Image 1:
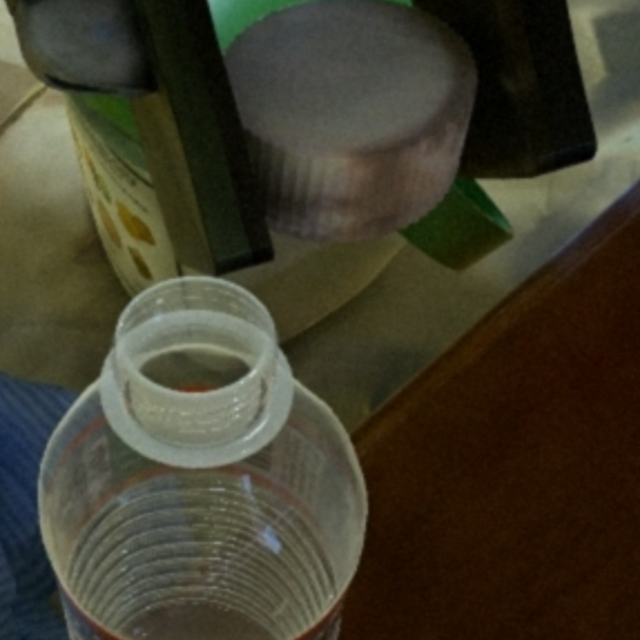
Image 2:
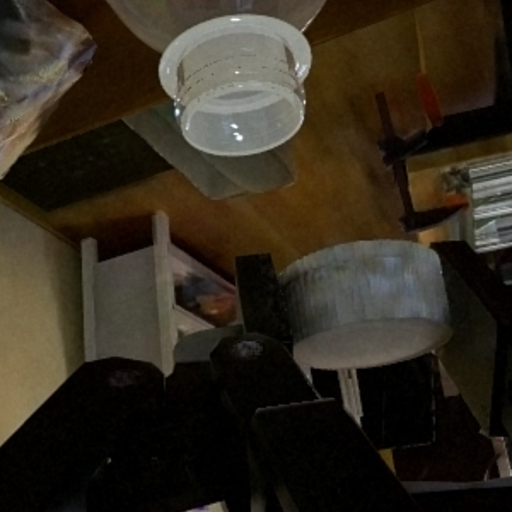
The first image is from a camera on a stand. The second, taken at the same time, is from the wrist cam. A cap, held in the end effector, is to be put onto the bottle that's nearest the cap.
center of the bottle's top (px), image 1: x=193, y=335
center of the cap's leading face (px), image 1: x=329, y=157
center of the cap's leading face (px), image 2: x=356, y=272
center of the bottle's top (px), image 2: x=242, y=123
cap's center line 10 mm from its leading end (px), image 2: x=365, y=322
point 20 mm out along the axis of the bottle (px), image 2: x=254, y=210
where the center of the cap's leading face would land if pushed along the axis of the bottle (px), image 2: x=328, y=122
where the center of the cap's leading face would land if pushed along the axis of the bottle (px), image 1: x=308, y=313
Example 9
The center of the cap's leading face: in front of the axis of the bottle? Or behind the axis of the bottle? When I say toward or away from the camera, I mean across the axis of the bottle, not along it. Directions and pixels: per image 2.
behind
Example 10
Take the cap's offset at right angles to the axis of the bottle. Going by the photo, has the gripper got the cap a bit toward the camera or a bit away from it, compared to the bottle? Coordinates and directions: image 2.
A bit away from the camera, 4.9 mm.
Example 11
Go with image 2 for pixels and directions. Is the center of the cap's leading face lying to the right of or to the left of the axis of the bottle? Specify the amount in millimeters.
right, 17.3 mm
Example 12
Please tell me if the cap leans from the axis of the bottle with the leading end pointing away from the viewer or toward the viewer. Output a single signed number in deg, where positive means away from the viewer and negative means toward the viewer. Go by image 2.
-1
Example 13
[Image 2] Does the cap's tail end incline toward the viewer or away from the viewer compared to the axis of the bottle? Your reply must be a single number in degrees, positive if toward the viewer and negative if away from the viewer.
-1
